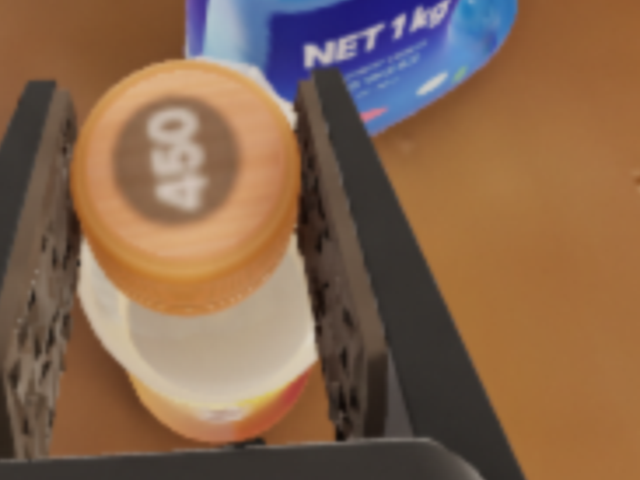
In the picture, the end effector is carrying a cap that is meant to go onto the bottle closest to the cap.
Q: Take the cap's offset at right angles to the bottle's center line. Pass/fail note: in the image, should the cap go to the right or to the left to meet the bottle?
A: To the right
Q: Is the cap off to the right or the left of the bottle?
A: It's off to the left.
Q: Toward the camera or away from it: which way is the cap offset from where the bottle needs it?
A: Toward
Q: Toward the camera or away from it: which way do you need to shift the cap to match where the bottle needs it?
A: Away
